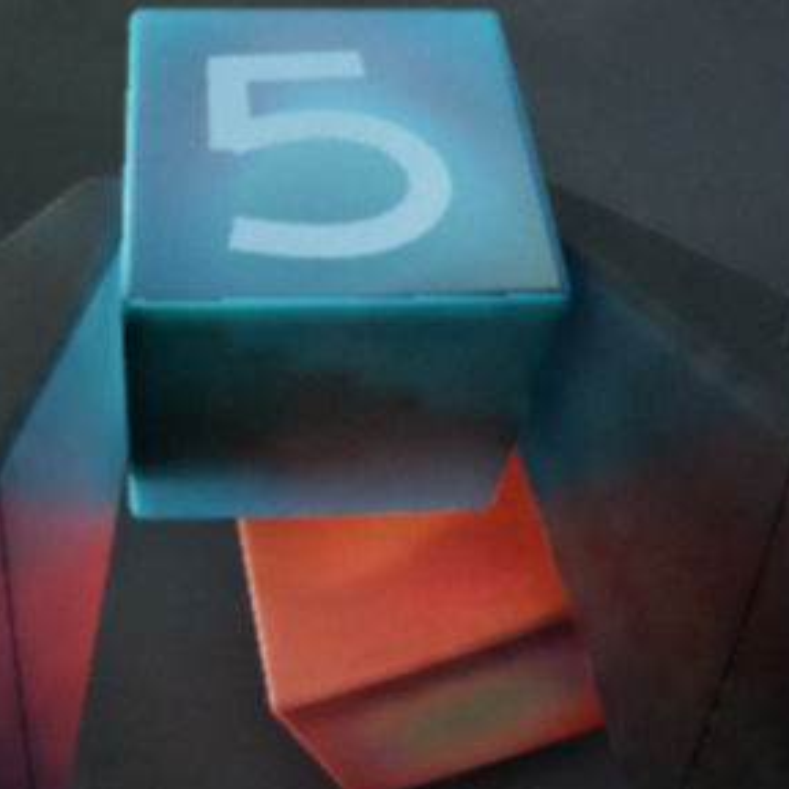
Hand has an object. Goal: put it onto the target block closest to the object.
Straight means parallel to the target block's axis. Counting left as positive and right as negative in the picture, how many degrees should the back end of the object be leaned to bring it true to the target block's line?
19°

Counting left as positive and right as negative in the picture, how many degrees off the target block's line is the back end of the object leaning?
-19°

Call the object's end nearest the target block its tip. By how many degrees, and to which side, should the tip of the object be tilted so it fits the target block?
19° to the right

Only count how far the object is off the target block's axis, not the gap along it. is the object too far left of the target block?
yes

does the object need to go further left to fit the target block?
no

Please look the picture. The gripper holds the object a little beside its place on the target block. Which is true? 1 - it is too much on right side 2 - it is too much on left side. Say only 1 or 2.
2

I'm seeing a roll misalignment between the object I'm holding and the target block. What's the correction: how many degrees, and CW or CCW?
7° CCW

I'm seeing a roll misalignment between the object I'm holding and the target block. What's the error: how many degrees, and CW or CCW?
7° CW

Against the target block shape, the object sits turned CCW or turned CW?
CW

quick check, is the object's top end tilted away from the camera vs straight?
no

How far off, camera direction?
9 mm too far from the camera.

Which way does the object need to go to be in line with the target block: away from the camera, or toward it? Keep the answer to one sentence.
It needs to go toward the camera.
